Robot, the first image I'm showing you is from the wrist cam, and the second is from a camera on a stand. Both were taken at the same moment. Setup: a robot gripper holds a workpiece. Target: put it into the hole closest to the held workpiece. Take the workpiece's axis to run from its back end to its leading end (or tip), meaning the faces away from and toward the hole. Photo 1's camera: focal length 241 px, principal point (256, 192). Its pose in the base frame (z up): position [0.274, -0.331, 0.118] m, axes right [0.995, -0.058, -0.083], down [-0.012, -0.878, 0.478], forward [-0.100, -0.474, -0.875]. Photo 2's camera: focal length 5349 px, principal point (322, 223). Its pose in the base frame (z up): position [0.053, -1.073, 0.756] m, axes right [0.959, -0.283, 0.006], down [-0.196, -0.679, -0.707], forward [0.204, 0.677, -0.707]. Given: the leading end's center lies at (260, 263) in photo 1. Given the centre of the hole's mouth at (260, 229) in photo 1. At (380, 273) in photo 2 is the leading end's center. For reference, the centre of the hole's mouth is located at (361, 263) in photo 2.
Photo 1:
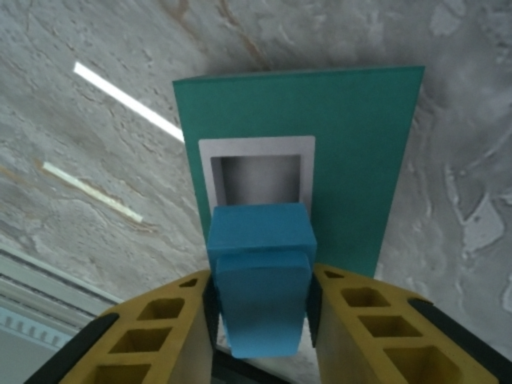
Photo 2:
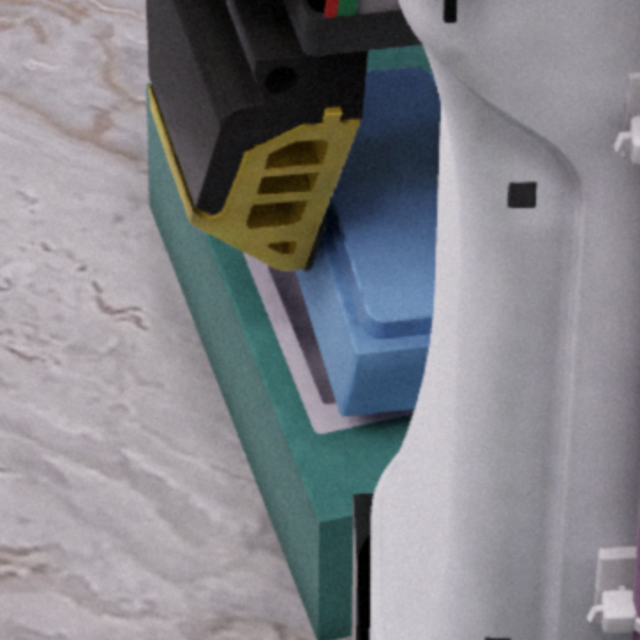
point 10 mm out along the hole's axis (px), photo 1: (259, 244)
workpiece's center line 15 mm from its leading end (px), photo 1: (262, 296)
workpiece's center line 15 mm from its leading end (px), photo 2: (392, 223)
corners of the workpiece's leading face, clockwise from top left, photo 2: (258, 152), (417, 136), (505, 398), (340, 417)
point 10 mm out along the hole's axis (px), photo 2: (362, 225)
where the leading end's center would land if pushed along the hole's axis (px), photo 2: (379, 305)
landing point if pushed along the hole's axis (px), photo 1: (262, 249)

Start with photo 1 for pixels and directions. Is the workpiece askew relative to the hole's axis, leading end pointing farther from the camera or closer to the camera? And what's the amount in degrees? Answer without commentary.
7° closer

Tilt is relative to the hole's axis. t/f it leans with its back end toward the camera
false

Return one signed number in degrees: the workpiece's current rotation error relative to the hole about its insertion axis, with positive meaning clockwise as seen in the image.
2

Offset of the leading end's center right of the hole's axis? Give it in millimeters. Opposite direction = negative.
+1.4

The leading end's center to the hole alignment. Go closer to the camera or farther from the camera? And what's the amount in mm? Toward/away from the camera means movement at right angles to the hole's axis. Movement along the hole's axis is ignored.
11.4 mm closer

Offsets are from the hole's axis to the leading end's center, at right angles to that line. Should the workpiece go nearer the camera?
Yes

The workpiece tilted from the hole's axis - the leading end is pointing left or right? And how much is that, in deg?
7° left

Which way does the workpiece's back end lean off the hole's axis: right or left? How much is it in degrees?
7° right

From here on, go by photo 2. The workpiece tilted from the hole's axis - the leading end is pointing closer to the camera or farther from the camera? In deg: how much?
5° farther
